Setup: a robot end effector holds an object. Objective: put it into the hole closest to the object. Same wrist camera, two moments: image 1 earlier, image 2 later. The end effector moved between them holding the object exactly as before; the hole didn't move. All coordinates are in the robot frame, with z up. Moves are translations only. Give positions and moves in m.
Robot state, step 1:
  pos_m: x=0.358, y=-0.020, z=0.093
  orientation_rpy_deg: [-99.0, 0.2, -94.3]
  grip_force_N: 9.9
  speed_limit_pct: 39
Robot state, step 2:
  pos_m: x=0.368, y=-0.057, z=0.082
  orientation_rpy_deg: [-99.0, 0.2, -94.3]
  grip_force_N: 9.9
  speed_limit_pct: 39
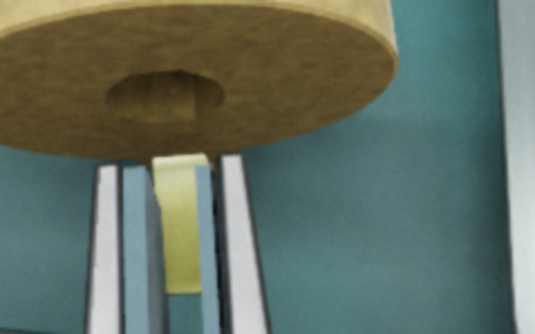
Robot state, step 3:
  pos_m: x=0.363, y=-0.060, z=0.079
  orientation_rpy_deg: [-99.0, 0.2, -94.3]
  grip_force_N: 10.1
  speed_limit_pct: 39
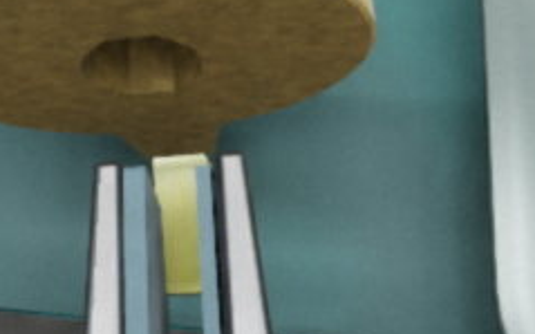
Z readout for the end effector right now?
0.079 m
